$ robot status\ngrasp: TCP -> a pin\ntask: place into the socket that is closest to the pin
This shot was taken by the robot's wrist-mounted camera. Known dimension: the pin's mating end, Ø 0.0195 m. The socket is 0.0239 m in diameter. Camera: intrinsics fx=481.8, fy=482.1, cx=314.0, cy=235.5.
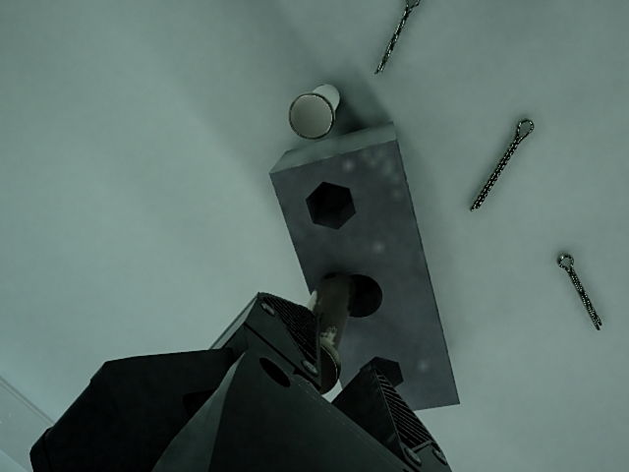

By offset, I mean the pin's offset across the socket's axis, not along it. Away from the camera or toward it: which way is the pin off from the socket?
toward

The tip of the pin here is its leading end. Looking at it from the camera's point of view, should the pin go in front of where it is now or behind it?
behind

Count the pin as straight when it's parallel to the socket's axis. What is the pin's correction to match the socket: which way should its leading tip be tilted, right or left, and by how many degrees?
Left, 7 degrees

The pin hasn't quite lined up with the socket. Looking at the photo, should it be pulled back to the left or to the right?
It should be pulled back to the right.

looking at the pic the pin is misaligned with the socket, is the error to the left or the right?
to the left

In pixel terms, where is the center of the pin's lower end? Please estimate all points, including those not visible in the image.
[336, 289]

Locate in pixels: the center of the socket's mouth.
[357, 296]

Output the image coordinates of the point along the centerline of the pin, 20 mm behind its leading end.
[328, 309]

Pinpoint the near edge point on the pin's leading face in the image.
[338, 271]

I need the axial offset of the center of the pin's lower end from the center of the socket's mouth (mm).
2

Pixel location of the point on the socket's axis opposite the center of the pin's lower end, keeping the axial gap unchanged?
[357, 298]

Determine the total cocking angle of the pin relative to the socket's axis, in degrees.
7
